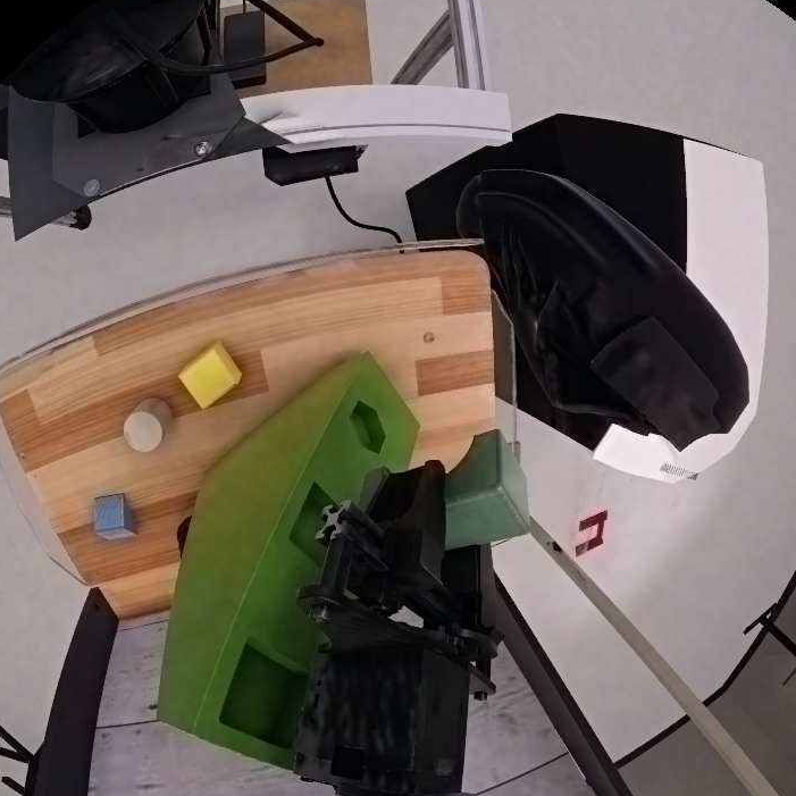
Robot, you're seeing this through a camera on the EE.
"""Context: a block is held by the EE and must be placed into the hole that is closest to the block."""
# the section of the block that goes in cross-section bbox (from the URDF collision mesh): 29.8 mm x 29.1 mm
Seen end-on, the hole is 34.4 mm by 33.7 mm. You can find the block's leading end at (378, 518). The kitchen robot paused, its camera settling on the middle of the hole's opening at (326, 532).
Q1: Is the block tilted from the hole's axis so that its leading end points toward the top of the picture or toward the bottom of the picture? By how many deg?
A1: 0°
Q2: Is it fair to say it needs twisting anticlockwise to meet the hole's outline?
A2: No
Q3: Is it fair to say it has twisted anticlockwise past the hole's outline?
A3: Yes
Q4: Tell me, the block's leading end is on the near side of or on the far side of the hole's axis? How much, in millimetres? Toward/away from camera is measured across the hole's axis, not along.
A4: 5 mm to the far side
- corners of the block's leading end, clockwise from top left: (363, 471), (401, 510), (392, 564), (349, 527)
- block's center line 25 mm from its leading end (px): (428, 504)
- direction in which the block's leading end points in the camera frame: [-0.87, 0.25, 0.43]
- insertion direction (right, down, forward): [-0.86, 0.24, 0.44]
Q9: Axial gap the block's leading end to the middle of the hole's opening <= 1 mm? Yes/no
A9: no
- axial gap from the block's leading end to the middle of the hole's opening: 26 mm
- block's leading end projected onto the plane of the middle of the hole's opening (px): (333, 530)
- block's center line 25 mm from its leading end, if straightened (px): (428, 504)
